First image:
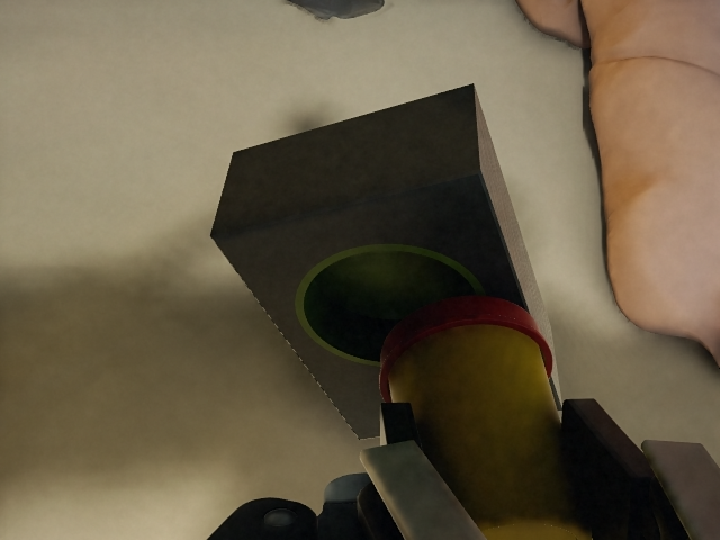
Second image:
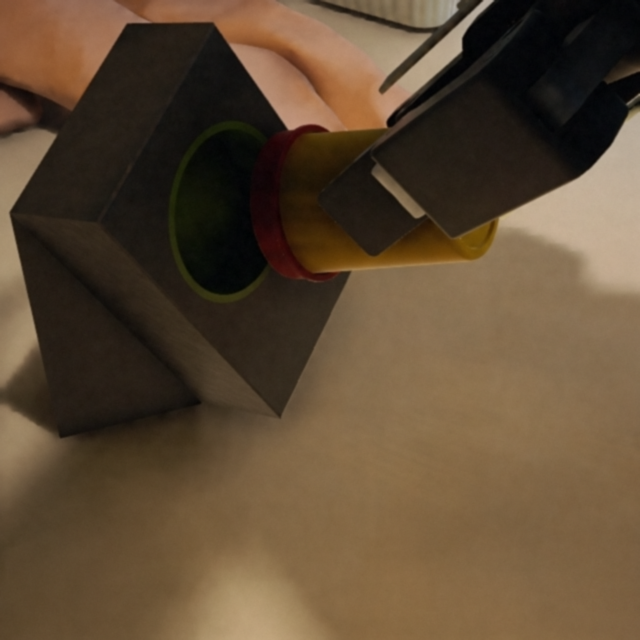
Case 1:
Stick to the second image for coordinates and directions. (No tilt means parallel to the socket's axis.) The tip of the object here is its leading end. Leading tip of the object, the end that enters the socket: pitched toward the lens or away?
Toward the lens
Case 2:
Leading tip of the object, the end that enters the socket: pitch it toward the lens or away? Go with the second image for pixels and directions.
Away
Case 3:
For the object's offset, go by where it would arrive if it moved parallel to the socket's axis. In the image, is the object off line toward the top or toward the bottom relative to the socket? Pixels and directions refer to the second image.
Toward the top
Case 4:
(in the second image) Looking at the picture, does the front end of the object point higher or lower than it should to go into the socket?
lower
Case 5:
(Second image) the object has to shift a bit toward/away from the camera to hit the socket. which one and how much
toward, 20 mm
